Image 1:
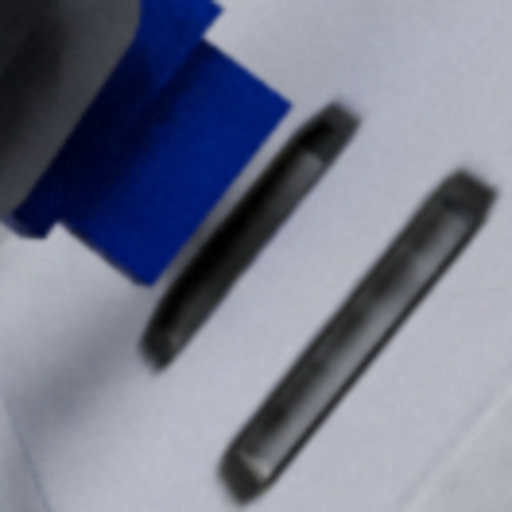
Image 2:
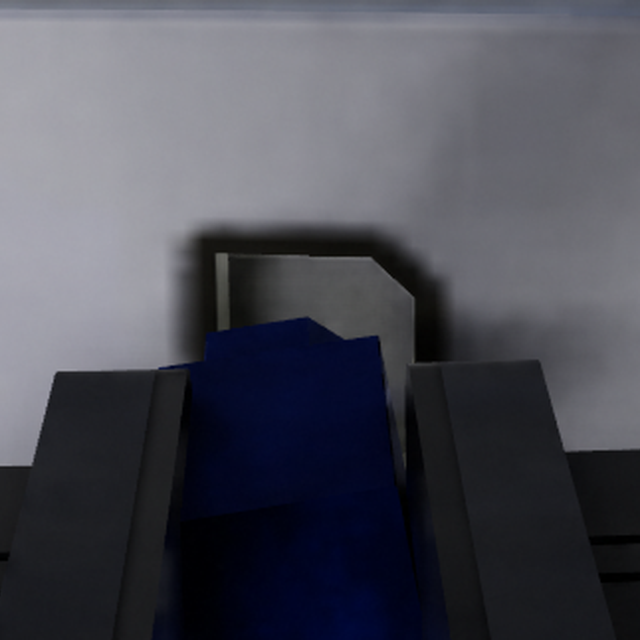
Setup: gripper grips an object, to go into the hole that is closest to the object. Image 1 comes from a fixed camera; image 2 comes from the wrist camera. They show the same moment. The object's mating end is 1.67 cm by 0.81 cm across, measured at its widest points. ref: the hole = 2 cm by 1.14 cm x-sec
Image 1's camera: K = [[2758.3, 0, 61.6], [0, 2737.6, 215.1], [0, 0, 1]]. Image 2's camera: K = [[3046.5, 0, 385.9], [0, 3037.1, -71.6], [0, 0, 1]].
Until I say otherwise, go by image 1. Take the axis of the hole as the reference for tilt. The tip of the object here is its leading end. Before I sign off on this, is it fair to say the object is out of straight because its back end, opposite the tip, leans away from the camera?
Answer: Yes

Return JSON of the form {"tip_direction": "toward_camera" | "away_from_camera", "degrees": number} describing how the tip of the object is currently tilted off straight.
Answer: {"tip_direction": "toward_camera", "degrees": 4}

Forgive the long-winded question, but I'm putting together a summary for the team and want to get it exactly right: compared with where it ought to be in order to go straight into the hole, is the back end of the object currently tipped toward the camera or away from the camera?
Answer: Away

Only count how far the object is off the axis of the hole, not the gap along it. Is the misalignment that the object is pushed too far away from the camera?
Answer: No
